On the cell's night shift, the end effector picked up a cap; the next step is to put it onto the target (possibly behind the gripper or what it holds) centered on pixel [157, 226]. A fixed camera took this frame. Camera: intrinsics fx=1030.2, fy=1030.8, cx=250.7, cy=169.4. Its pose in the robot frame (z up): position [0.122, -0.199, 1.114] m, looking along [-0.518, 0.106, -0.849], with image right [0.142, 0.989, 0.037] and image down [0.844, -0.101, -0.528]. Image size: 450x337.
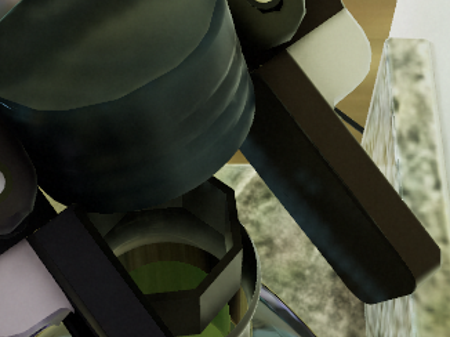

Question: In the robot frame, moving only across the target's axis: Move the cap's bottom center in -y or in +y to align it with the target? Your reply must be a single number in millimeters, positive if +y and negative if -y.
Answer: 1

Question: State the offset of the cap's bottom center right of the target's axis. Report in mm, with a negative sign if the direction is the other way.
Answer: -1

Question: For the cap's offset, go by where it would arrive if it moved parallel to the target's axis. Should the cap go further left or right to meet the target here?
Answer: right

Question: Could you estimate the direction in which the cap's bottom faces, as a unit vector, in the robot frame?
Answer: [0.26, 0.24, -0.94]

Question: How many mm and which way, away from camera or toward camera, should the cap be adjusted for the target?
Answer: 3 mm toward the camera.

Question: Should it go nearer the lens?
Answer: Yes

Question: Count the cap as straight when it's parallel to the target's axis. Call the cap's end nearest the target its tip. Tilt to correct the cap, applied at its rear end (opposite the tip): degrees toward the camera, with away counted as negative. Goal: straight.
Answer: 15°

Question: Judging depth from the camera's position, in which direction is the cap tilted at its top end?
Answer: Away from the camera's position

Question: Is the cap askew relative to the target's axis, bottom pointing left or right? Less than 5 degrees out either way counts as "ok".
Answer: right

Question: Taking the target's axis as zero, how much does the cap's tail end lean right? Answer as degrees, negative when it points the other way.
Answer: -14

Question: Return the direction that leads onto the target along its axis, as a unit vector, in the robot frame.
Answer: [0.00, 0.00, -1.00]
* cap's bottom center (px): (141, 125)
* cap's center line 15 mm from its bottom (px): (104, 40)
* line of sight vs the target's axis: 29 degrees
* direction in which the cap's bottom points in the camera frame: [0.24, 0.69, 0.68]
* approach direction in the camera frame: [-0.04, 0.53, 0.85]
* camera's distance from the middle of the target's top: 15.9 cm
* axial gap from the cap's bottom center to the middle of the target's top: 23 mm
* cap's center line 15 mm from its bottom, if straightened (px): (135, 57)
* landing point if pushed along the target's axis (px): (149, 208)
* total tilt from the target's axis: 21 degrees
